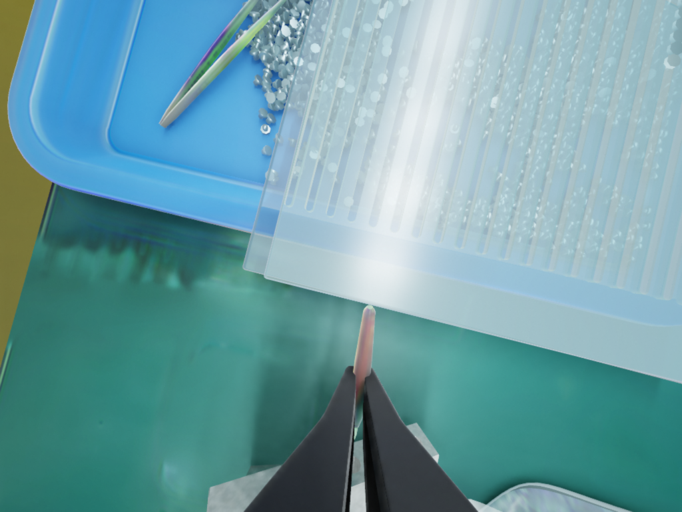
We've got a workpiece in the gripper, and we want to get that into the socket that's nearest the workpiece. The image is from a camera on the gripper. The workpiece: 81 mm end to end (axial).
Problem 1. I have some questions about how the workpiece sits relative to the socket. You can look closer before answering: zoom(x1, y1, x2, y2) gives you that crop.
zoom(290, 382, 420, 512)
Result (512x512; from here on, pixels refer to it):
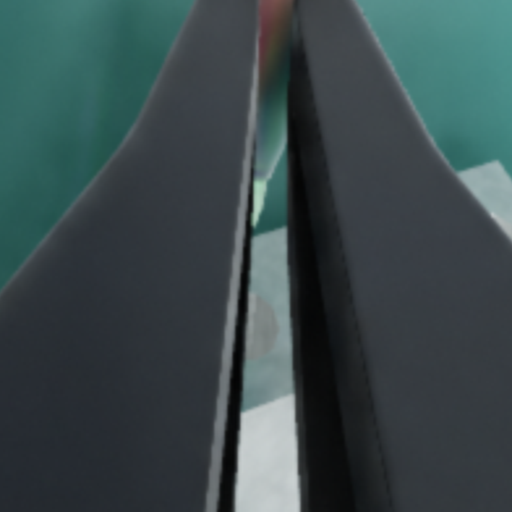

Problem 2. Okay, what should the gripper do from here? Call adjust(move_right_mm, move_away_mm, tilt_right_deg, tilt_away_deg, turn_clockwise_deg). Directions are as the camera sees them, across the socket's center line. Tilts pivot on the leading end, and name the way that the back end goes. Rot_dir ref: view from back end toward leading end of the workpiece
adjust(0.2, -3.2, -1, 16, 0)
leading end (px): (251, 222)
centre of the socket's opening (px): (245, 325)
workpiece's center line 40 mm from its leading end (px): (275, 25)
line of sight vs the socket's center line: 36°
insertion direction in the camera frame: [-0.05, 0.96, 0.29]
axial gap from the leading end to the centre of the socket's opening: 11.6 mm
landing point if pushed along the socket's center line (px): (245, 297)
